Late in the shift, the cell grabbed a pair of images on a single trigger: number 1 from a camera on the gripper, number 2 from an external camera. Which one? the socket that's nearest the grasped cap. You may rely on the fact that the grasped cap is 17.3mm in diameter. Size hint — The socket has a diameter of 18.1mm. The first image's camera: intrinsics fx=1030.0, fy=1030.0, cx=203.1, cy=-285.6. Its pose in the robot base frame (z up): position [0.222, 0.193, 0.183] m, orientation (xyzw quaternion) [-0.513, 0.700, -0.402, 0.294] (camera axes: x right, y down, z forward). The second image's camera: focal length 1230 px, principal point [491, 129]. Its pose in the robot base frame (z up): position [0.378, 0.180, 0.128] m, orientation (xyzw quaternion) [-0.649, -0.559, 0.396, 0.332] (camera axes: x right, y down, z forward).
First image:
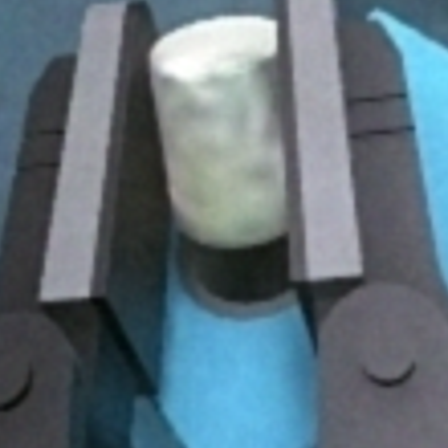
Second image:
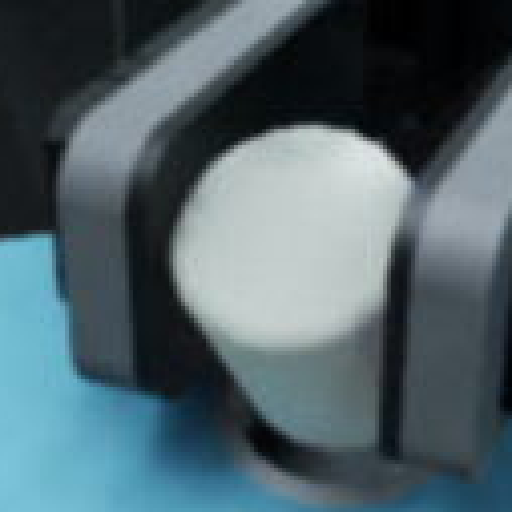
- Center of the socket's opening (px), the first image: [260, 236]
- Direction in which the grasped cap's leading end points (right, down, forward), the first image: [0.16, 0.99, 0.04]
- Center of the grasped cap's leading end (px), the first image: [245, 210]
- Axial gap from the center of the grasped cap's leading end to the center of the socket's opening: 0.51 cm
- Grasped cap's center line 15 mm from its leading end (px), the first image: [226, 92]

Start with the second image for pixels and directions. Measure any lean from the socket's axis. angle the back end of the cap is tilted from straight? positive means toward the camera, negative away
+17°

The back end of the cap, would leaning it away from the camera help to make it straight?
Yes
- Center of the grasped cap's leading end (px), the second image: [348, 350]
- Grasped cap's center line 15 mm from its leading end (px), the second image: [312, 270]
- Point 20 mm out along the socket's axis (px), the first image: [208, 117]
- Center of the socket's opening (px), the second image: [340, 390]
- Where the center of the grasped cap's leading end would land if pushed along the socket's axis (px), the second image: [344, 388]
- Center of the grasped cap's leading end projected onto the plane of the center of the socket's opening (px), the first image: [258, 239]

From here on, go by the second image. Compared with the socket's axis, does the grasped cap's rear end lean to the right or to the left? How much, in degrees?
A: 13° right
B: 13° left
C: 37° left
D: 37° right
B

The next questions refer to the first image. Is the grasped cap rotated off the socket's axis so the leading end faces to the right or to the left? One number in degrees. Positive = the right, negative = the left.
-14

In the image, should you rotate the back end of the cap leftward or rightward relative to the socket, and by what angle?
Leftward, 14°
